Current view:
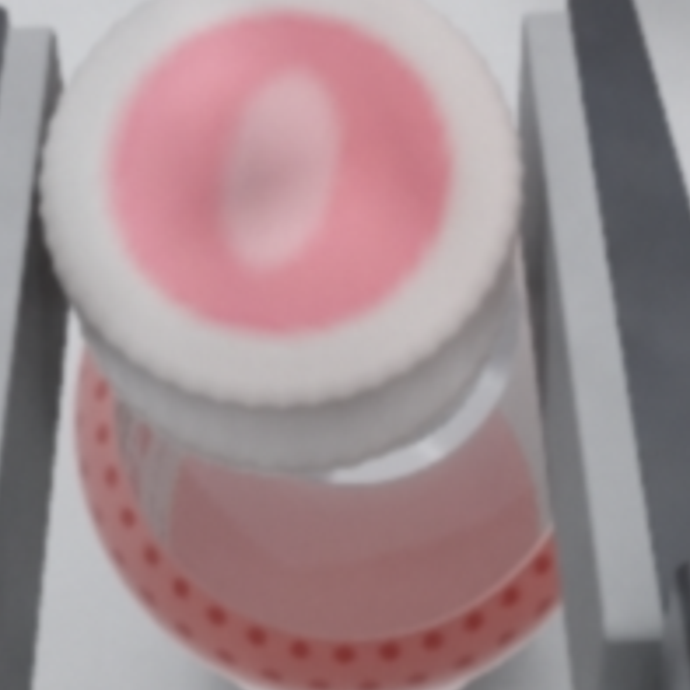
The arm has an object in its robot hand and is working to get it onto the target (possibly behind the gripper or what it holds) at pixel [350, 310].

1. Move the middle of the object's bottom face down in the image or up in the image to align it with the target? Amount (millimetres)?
Up, 5.5 mm
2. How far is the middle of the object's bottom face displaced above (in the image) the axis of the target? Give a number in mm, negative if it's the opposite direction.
-5.5
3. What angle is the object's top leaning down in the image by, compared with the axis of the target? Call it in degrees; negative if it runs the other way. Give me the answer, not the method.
-4
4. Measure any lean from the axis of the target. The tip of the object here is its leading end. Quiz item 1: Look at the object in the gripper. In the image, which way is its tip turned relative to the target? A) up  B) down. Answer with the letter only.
B
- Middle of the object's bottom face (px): (292, 259)
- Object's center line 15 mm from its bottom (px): (283, 185)
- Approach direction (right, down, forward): [-0.01, 0.32, 0.95]
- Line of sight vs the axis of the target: 12°
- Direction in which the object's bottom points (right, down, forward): [0.01, 0.39, 0.92]
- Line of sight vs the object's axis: 18°
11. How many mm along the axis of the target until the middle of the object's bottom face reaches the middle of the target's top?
Hard to tell when looking along the axis: probably 36 to 55 mm. A look from the side would help.
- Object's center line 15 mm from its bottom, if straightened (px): (287, 202)
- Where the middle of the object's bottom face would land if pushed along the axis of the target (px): (303, 371)
